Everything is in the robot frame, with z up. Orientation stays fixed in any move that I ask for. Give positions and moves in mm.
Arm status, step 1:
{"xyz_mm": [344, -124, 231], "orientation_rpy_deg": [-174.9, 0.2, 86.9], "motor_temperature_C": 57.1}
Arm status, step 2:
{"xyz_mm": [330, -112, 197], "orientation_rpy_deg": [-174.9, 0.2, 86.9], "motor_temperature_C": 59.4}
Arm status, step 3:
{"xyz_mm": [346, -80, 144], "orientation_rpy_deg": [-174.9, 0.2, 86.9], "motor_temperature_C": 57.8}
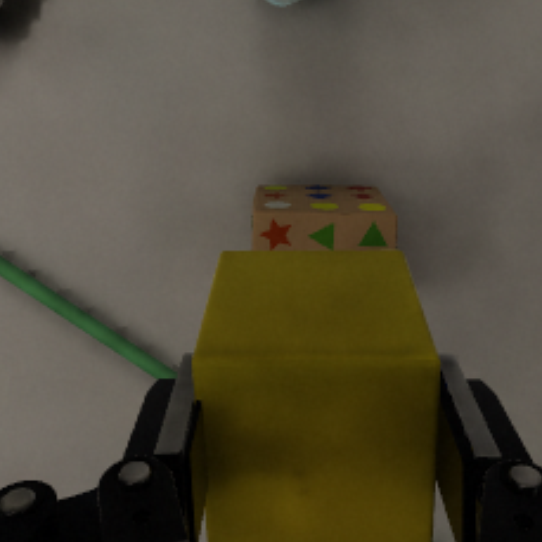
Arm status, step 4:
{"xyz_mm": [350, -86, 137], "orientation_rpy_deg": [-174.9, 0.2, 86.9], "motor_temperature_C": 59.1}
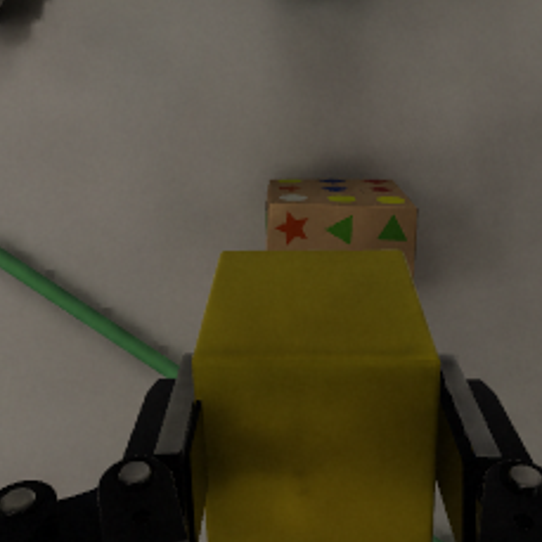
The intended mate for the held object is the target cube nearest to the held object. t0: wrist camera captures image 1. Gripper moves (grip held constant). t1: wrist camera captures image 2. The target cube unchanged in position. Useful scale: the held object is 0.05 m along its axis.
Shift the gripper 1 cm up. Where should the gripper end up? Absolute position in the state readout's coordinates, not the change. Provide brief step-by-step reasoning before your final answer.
Now at [350, -86, 137]
Move by [0, 0, 10]
x: 350 + 0 = 350
y: -86 + 0 = -86
z: 137 + 10 = 147
Final answer: [350, -86, 147]
